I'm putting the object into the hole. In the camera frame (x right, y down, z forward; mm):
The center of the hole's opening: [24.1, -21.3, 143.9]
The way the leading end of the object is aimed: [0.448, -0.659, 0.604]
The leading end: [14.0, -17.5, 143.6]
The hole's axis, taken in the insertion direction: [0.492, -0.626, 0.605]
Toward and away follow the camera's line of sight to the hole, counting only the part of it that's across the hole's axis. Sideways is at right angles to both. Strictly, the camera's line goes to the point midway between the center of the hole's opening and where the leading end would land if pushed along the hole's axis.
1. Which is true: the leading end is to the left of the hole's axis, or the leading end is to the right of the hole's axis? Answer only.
left
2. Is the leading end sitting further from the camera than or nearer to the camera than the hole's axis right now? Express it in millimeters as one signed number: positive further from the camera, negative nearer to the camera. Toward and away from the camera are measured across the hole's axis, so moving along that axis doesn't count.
+5.1
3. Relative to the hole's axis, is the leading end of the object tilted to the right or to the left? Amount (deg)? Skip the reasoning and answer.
left, 3°
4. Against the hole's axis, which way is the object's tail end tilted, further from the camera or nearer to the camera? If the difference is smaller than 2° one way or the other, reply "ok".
ok
